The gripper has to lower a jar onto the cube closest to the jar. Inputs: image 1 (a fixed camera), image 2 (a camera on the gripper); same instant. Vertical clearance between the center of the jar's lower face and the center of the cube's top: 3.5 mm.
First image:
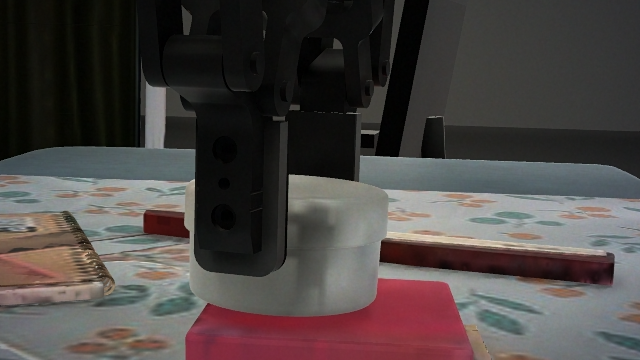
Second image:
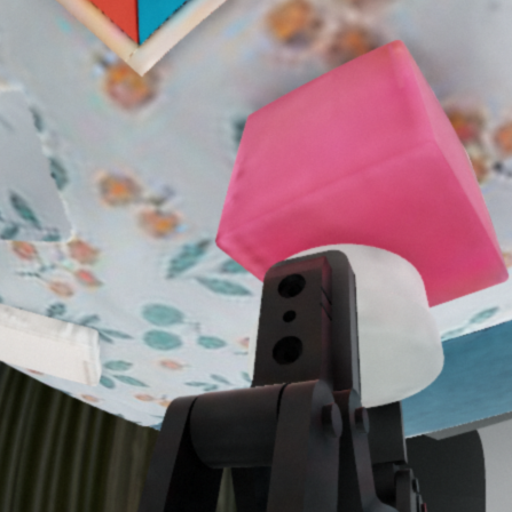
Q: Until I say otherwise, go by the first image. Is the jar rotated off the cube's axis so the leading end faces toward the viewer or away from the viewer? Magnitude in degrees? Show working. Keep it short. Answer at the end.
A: Leading end at (282, 293)
10 mm back along its center line: (284, 258)
If it were straight, that would be at (283, 258)
The difference has a component of 0.2 px away from the viewer
At about 0.83 px/mm, that's 0.2 / 0.83 = 0.2 mm
Its rear end leans asin(0.2 / 10) = 1° that way, so its leading end points toward the viewer
Answer: Toward, 1°
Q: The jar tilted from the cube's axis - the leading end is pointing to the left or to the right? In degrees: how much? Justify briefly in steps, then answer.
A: Leading end at (282, 293)
10 mm back along its center line: (284, 258)
If it were straight, that would be at (283, 258)
The difference has a component of 0.7 px to the right
At about 3.63 px/mm, that's 0.7 / 3.63 = 0.2 mm
Its rear end leans asin(0.2 / 10) = 1° that way, so its leading end points to the left
Answer: Left, 1°
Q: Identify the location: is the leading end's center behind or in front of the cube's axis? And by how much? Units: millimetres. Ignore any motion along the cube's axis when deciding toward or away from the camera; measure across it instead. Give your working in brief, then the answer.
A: The first image: leading end at (282, 293), cube at (334, 304)
The second image: leading end at (342, 294), cube at (375, 263)
Let g be the gap along the axis, d the offset away from the first image's camera, and s the offset to the right in the first image
s ≈ -14.6 mm
In the first image it looks 2.5 mm out along the axis: 0.96 g + 0.27 d + 0.01 s = 2.5
In the second image it looks 8.8 mm out along the axis: 0.78 g - 0.55 d - 0.3 s = 8.8
Solving: g = 3.6 mm, d = -3.0 mm
Answer: In front, 3.0 mm
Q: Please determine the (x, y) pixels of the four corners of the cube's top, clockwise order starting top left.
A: (229, 269), (459, 280), (473, 349), (178, 334)
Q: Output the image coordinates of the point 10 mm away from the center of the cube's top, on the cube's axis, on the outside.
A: (335, 269)
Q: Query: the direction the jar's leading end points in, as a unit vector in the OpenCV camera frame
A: [-0.05, 0.99, 0.13]
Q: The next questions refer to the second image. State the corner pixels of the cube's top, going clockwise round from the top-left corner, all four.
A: (211, 244), (445, 133), (510, 281), (333, 341)
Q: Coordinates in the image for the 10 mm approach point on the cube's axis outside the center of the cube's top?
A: (377, 290)
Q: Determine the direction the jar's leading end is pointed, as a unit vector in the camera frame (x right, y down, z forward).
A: [-0.07, -0.79, 0.61]
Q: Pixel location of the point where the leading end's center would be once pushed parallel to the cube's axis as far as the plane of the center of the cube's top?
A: (342, 285)
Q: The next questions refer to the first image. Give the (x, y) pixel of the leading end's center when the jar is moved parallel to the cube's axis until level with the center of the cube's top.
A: (282, 305)
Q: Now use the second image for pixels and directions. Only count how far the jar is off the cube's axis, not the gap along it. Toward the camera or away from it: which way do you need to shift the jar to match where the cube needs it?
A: Toward
